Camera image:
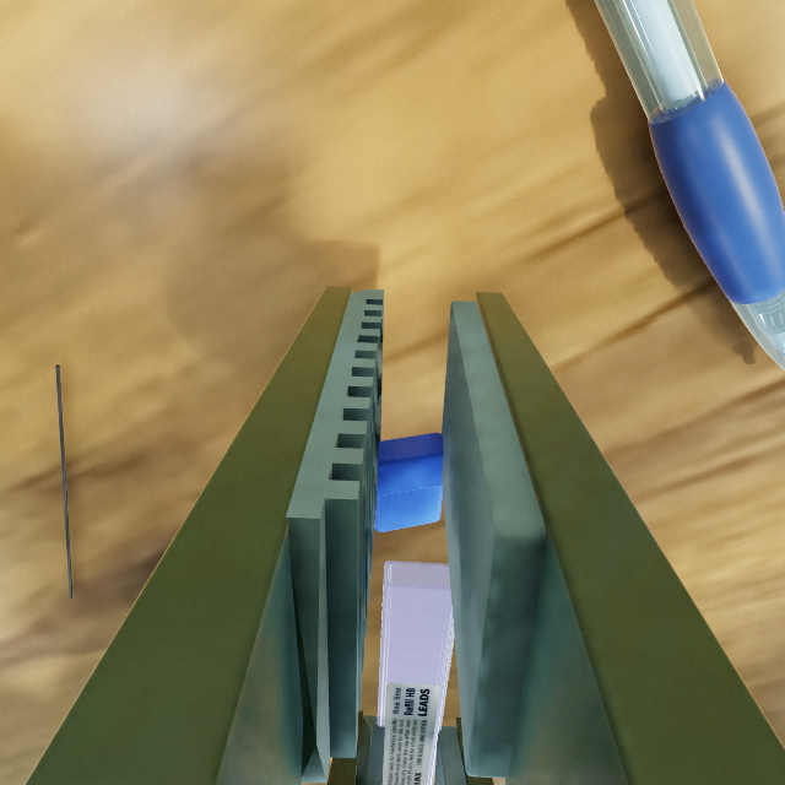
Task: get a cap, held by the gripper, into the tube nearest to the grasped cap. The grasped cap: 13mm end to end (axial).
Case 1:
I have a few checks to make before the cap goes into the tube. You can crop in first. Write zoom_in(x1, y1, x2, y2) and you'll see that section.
zoom_in(300, 410, 490, 600)
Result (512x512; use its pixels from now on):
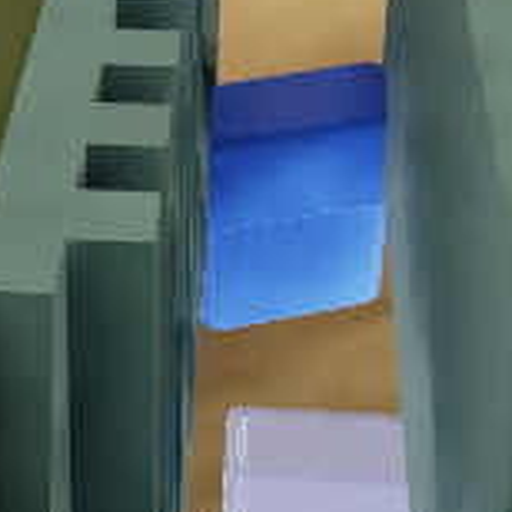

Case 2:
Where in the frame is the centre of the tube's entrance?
(330, 446)

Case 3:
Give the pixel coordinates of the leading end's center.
(285, 296)

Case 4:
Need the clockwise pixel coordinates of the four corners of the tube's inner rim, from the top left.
(238, 413), (422, 422), (425, 480), (235, 470)

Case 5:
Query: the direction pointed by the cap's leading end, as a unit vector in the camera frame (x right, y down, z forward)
[-0.03, 0.84, 0.54]

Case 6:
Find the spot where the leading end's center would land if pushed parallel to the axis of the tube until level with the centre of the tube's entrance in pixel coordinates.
(280, 374)

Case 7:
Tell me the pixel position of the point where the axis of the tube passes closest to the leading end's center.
(337, 366)

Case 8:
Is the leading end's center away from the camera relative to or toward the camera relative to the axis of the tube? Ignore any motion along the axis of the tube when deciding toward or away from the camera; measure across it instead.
away

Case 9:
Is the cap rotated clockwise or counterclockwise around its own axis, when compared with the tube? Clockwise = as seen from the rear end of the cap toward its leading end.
counterclockwise

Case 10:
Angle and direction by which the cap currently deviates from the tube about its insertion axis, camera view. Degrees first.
18° counterclockwise

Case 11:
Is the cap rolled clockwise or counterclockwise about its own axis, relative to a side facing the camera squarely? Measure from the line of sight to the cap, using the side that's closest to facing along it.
counterclockwise
